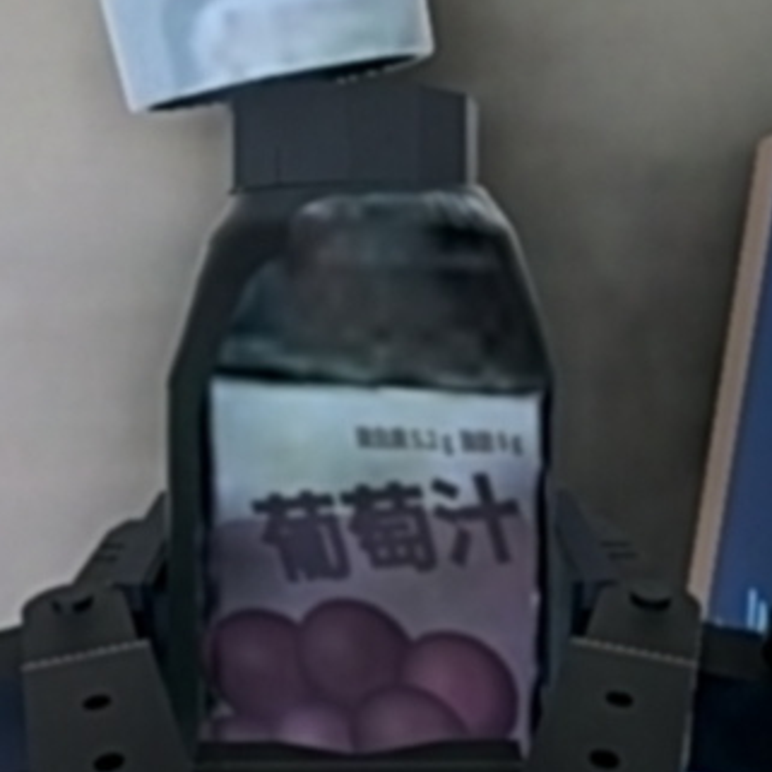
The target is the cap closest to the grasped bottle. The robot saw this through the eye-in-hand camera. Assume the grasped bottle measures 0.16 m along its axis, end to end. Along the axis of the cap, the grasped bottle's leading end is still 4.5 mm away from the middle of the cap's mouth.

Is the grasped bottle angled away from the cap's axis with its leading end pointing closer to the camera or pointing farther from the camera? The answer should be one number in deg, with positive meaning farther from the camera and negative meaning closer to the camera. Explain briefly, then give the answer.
If it were straight, the grasped bottle would be seen about 88° from end-on
It's seen about 80° from end-on
Its rear end leans 88 - 80 = 8° closer to the camera, so its leading end points farther from the camera
Answer: 8
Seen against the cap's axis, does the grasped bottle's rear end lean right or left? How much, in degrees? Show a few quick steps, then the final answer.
Leading end at [351, 105]
50 mm back along its center line: [354, 437]
If it were straight, that would be at [409, 421]
The difference has a component of 56.7 px left
At about 6.29 px/mm, that's 56.7 / 6.29 = 9.0 mm
Its rear end leans asin(9.0 / 50) = 10° that way, so its leading end points right
Answer: left, 10°
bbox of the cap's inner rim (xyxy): [145, 54, 417, 109]
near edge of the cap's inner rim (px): [275, 73]
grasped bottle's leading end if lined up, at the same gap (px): [289, 116]
